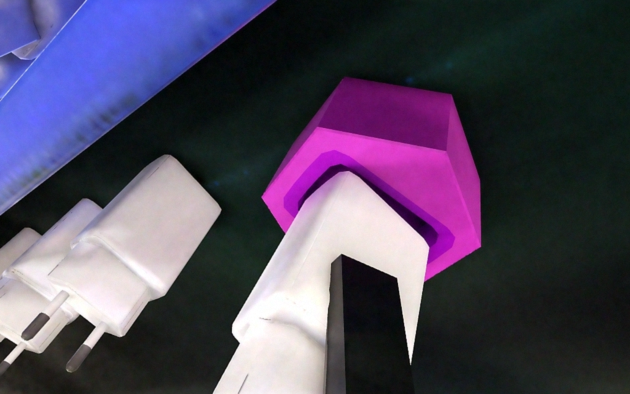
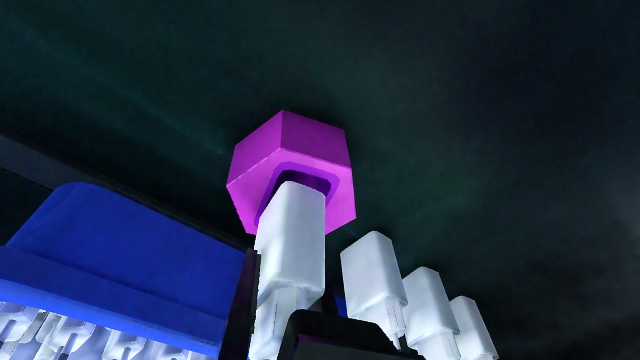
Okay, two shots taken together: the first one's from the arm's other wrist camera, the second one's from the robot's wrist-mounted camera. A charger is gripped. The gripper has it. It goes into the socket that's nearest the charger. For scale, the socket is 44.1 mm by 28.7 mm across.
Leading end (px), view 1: x=365, y=225
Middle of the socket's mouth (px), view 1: x=365, y=221
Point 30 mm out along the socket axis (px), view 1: x=346, y=291
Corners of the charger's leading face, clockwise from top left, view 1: x=299, y=203, x=347, y=163, x=436, y=247, x=382, y=278
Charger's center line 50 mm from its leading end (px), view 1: x=320, y=351
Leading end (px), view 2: x=291, y=208
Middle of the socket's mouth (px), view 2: x=294, y=203
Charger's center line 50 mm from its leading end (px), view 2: x=281, y=295
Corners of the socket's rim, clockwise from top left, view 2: x=282, y=166, x=335, y=181, x=305, y=234, x=258, y=223
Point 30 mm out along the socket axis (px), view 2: x=294, y=247
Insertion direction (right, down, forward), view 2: [-0.05, -0.65, 0.76]
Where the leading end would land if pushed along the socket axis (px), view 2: x=291, y=203
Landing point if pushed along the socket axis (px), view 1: x=367, y=217

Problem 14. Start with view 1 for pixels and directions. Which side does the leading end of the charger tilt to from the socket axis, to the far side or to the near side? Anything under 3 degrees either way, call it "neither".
Far side

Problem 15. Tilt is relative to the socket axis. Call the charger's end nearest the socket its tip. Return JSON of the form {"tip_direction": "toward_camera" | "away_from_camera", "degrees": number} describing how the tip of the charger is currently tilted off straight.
{"tip_direction": "away_from_camera", "degrees": 4}

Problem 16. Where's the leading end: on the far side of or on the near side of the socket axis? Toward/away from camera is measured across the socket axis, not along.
Near side

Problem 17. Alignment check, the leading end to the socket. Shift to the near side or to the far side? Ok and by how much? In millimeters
Far side, 2.0 mm

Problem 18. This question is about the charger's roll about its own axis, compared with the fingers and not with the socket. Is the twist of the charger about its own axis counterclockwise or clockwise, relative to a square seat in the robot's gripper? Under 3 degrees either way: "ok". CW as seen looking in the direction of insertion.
Clockwise

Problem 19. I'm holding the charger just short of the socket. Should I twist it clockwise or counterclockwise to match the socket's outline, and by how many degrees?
Counterclockwise, 6 degrees.

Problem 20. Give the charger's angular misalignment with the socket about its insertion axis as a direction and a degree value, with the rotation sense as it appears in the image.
clockwise 6 deg
